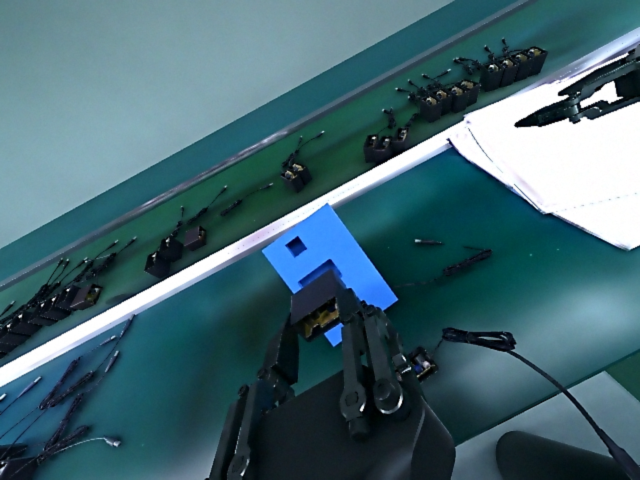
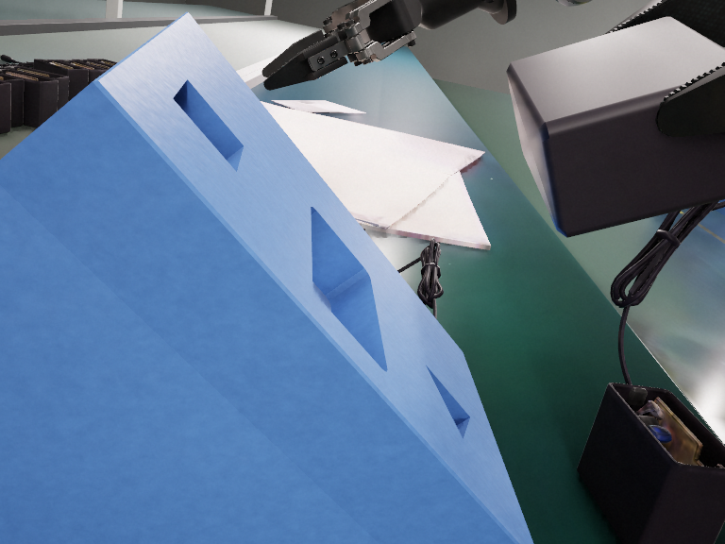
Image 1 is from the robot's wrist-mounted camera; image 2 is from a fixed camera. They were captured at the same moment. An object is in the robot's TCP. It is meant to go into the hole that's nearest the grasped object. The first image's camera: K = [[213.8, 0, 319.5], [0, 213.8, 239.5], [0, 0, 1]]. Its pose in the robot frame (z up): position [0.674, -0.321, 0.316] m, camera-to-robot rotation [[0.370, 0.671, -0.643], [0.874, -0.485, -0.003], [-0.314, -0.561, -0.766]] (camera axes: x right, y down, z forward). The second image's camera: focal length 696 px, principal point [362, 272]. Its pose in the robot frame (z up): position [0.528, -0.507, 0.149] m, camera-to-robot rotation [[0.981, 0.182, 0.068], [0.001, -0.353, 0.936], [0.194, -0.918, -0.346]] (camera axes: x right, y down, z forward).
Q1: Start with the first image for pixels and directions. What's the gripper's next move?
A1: Tilt the object's back end 5 degrees to the left and 20 degrees toward the top of the picture, pivoting on its leading end. Shift the object 3 mm to the right and 1 mm toward the bottom of the picture. Then guide it straight in.

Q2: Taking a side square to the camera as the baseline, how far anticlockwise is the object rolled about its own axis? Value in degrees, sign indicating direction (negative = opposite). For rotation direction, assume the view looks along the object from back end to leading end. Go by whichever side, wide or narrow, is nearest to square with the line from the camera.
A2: 28
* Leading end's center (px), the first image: [318, 290]
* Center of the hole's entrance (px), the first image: [320, 279]
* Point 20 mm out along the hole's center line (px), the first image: [320, 283]
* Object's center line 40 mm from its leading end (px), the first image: [323, 319]
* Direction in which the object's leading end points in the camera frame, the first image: [-0.11, -0.37, 0.92]
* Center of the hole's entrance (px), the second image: [345, 281]
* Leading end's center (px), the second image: [529, 144]
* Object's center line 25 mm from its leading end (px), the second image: [641, 114]
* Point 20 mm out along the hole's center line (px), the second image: [411, 236]
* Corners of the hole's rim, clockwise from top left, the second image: [310, 203], [369, 274], [388, 376], [312, 291]
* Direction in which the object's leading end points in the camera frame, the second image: [-0.95, 0.24, 0.18]
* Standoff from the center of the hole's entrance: 55 mm
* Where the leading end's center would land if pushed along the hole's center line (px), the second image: [339, 276]
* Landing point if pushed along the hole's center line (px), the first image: [317, 278]

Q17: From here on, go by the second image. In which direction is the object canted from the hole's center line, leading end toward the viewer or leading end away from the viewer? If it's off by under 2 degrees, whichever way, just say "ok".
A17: ok
